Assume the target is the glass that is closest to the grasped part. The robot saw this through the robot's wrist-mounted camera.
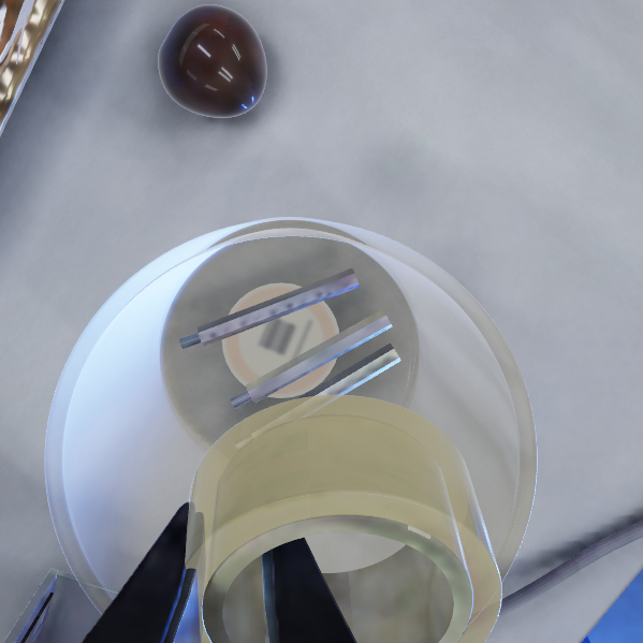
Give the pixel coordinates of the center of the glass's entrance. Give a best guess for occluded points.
(293, 461)
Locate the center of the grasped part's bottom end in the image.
(330, 505)
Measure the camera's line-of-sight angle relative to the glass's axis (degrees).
20
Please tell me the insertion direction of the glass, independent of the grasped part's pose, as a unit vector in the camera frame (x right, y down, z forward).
[-0.03, -0.04, 1.00]
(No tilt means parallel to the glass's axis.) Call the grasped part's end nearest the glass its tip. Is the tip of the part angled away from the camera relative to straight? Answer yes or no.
no
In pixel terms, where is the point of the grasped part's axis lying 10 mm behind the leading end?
(335, 564)
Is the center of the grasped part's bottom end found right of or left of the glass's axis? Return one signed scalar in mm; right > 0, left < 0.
5.2
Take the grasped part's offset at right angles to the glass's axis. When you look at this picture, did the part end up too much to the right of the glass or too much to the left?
right
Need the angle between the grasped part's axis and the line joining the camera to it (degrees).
47
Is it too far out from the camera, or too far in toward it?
Too far out from the camera, 3.1 mm.
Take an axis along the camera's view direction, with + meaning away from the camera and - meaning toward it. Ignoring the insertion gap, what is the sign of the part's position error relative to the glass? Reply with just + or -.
+
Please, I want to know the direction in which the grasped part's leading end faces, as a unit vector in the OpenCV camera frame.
[-0.03, -0.44, 0.90]
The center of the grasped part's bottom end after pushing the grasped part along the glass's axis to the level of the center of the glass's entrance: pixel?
(326, 477)
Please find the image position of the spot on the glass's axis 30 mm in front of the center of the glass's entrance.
(295, 553)
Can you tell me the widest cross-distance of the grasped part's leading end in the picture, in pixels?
282
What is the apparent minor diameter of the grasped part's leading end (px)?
205
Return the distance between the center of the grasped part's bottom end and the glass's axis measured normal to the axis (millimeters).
6.0
